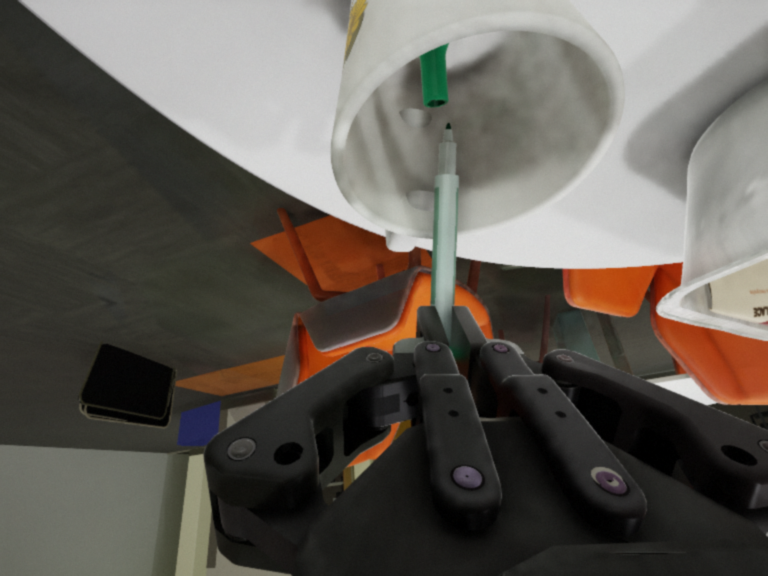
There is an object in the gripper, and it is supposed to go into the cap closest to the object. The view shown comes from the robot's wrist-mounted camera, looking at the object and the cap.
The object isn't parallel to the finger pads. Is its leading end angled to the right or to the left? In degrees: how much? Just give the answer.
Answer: 0°
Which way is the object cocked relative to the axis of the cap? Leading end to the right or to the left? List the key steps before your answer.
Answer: Leading end at x=448, y=122
50 mm back along its center line: x=444, y=246
If it were straight, that would be at x=457, y=245
The difference has a component of 13.0 px to the left
At about 2.42 px/mm, that's 13.0 / 2.42 = 5.4 mm
Its tail end leans asin(5.4 / 50) = 6° that way, so its leading end points to the right
Final answer: right
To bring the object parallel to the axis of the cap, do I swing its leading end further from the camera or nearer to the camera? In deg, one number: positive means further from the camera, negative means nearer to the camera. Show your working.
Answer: If it were straight, the object would be seen about 74° from end-on
It's seen about 73° from end-on
Its tail end leans 74 - 73 = 1° nearer to the camera, so its leading end points further from the camera
Final answer: -1
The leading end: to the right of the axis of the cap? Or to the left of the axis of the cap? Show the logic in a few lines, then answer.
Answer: Leading end at x=448, y=122, cap at x=436, y=103
Gap along the axis ≈ 8.2 mm
Pushed straight in, it lands at x=447, y=101
Its miss has a component of 11.1 px to the right
Scale that way ≈ 2.51 px/mm
Offset = 11.1 / 2.51 = 4.4 mm
Final answer: right
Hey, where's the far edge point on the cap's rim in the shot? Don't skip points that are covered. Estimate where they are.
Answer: x=436, y=106
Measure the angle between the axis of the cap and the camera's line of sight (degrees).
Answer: 72°
